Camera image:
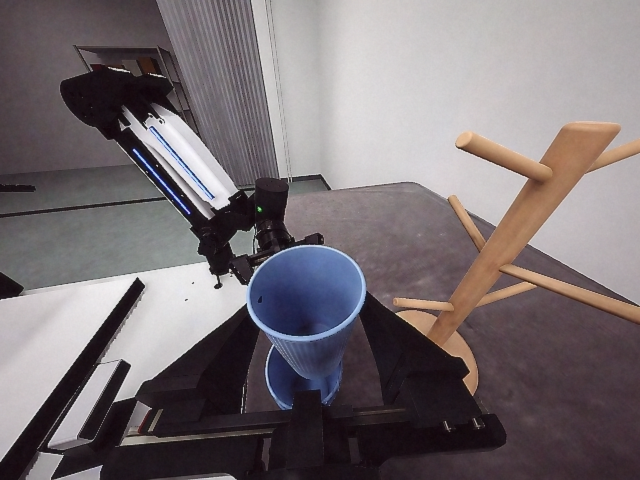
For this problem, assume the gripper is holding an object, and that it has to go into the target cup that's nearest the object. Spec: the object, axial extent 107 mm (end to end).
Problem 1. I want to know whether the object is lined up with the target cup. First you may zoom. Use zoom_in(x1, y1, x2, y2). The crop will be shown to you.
zoom_in(210, 230, 450, 470)
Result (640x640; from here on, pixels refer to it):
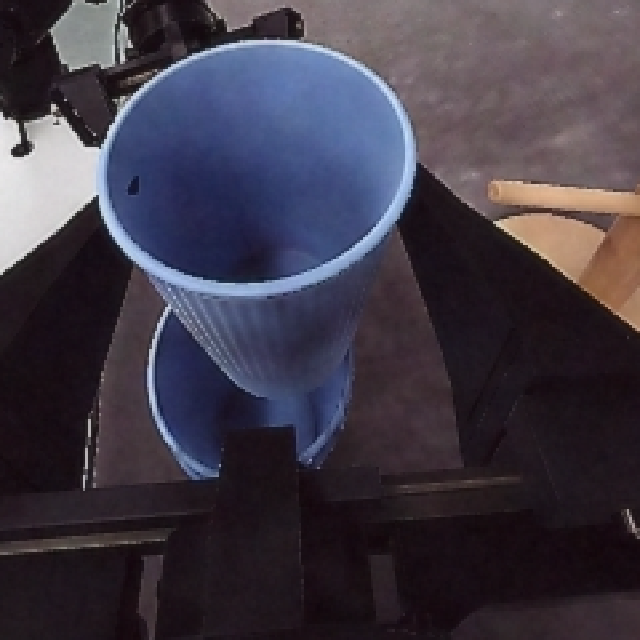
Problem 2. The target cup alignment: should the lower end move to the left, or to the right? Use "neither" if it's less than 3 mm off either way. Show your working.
Lower end at [281, 315], target cup at [251, 347]
Gap along the axis ≈ 14.6 mm
Pushed straight in, it lands at [282, 331]
Its miss has a component of 33.1 px to the right
Scale that way ≈ 2.48 px/mm
Offset = 33.1 / 2.48 = 13.3 mm
Answer: Left
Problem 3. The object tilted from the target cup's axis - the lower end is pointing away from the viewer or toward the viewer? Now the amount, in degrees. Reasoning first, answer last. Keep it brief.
Lower end at [281, 315]
50 mm back along its center line: [272, 248]
If it were straight, that would be at [274, 249]
The difference has a component of 1.2 px away from the viewer
At about 2.86 px/mm, that's 1.2 / 2.86 = 0.4 mm
Its top leans asin(0.4 / 50) = 0° that way
Answer: 0 deg
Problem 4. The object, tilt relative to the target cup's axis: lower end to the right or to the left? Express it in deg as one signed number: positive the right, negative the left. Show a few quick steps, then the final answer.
Lower end at [281, 315]
50 mm back along its center line: [272, 248]
If it were straight, that would be at [274, 249]
The difference has a component of 2.3 px to the left
At about 3.01 px/mm, that's 2.3 / 3.01 = 0.8 mm
Its top leans asin(0.8 / 50) = 1° that way, so its lower end points to the right
Answer: 1
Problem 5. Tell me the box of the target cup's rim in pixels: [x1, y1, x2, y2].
[154, 255, 346, 474]
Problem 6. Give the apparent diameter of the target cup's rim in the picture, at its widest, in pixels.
221 px
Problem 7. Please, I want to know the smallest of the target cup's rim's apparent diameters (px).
190 px
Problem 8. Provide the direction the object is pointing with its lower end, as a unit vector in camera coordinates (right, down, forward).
[0.05, 0.80, 0.60]
